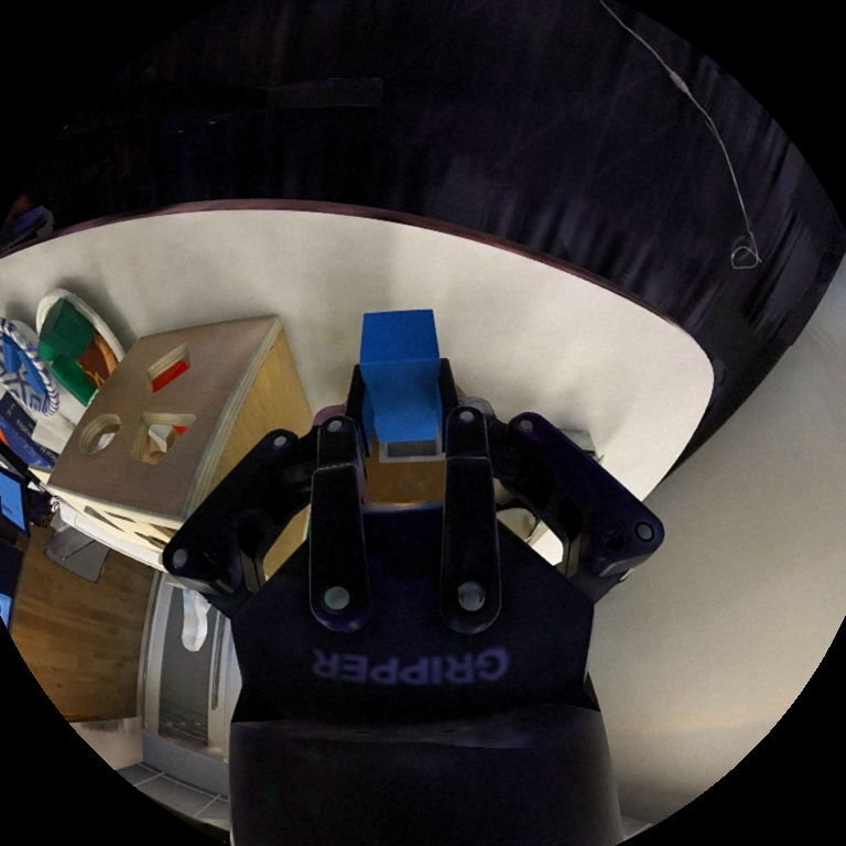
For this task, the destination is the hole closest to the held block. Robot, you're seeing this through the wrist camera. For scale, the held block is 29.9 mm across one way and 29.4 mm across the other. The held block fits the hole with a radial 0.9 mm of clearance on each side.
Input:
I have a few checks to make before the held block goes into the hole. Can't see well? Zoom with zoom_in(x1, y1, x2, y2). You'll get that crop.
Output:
zoom_in(310, 320, 510, 520)
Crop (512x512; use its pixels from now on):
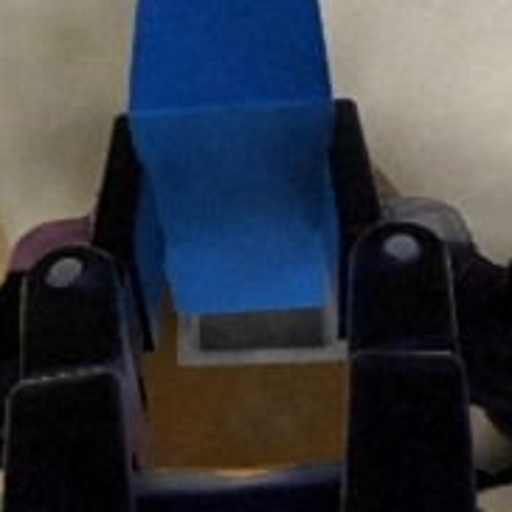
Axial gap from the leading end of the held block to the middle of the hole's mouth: 1.84 cm
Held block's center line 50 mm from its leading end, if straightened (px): (236, 96)
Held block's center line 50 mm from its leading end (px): (231, 80)
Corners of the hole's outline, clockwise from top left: (192, 229), (322, 224), (331, 347), (191, 352)
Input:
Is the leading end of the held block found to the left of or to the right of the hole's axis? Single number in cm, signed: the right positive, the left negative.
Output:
-0.23
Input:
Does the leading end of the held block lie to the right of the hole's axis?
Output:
No
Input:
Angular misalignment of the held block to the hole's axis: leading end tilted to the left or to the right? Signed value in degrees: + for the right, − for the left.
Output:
1
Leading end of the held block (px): (246, 249)
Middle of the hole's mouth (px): (259, 286)
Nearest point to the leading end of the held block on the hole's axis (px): (257, 247)
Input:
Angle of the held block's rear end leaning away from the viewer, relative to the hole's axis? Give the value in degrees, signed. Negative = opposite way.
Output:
4
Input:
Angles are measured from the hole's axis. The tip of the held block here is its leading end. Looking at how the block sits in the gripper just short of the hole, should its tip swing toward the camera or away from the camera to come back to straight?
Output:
Its tip should swing 4° away from the camera.
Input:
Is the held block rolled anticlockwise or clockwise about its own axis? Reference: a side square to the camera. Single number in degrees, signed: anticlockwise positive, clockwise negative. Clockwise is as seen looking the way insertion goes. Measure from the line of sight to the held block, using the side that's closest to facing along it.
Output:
-2
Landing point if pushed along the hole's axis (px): (249, 288)
